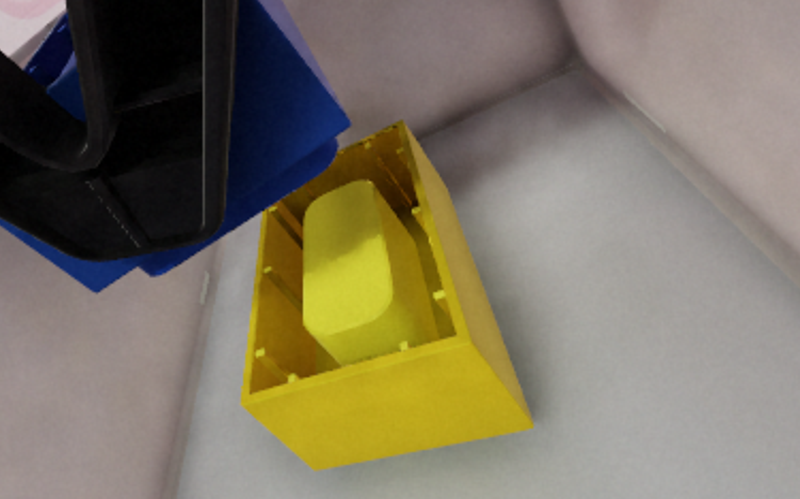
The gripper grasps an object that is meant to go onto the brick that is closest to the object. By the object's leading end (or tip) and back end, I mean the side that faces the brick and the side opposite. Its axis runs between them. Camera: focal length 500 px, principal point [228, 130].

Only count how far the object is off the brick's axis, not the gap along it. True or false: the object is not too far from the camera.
True
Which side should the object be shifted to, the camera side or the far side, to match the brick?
The far side, 0.9 mm.
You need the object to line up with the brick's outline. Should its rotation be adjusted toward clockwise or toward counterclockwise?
It should be adjusted toward clockwise.
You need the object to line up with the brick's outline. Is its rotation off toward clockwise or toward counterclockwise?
It's off toward counterclockwise.
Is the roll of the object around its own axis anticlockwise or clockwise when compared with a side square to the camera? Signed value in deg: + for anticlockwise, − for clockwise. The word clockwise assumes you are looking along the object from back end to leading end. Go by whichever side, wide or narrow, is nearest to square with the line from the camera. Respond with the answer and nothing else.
-17
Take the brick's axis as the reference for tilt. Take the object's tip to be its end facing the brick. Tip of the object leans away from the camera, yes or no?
Yes
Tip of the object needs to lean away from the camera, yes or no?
No
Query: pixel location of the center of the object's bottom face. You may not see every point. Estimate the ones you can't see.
[227, 127]
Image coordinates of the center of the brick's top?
[334, 238]
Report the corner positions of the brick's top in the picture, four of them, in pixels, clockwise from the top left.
[264, 185], [403, 117], [474, 343], [237, 407]
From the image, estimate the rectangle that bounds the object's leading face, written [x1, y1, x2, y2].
[145, 22, 348, 289]
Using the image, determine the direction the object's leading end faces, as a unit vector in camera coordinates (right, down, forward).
[0.62, 0.66, 0.43]
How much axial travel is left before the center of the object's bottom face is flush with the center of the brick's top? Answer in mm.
27.1 mm
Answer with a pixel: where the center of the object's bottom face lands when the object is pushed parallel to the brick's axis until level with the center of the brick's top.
[327, 248]
